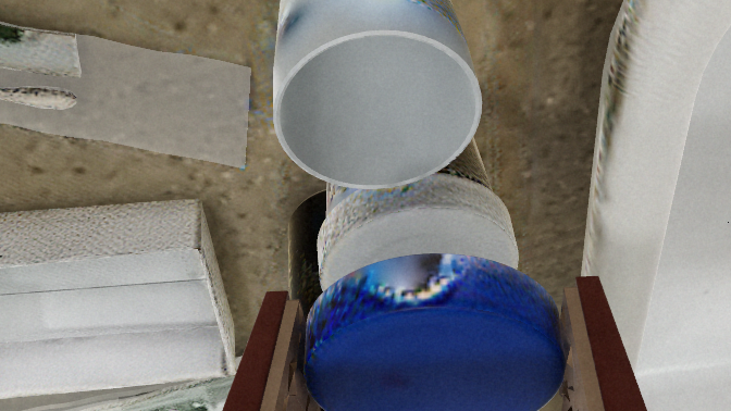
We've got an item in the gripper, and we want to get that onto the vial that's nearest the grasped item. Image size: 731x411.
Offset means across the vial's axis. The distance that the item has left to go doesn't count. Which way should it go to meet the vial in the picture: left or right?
Left
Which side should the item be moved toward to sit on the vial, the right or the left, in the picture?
left
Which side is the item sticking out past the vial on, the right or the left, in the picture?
right
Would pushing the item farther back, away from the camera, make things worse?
Yes
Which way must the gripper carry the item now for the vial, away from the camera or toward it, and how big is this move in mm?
Toward the camera, 15.5 mm.
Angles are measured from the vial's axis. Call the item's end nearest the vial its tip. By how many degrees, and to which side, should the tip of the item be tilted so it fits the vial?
5.9° to the left
